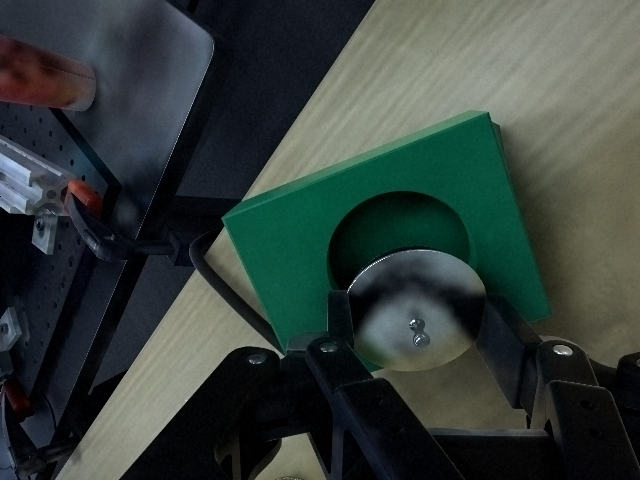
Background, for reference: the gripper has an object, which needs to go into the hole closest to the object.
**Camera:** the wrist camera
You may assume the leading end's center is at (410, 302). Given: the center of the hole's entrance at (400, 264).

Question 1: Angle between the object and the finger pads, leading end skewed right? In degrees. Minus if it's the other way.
0

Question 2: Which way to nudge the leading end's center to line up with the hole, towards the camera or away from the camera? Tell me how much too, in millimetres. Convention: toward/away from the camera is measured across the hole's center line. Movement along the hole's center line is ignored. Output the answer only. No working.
Towards, 13 mm

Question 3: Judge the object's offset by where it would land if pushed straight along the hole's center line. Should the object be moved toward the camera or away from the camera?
toward the camera

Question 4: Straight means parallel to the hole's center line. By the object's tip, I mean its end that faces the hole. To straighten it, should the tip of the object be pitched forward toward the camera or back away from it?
The tip should be pitched back away from the camera.

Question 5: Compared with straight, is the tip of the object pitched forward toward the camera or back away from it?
The tip is pitched forward toward the camera.

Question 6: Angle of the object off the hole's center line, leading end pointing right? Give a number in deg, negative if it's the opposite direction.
-1
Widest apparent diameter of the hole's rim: 150 px
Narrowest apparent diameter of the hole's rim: 140 px
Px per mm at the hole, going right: 2.8
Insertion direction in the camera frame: [0.08, -0.27, 0.96]
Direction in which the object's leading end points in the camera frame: [0.01, -0.44, 0.90]
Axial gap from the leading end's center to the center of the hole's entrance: 5 mm
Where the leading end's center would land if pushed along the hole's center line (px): (409, 297)
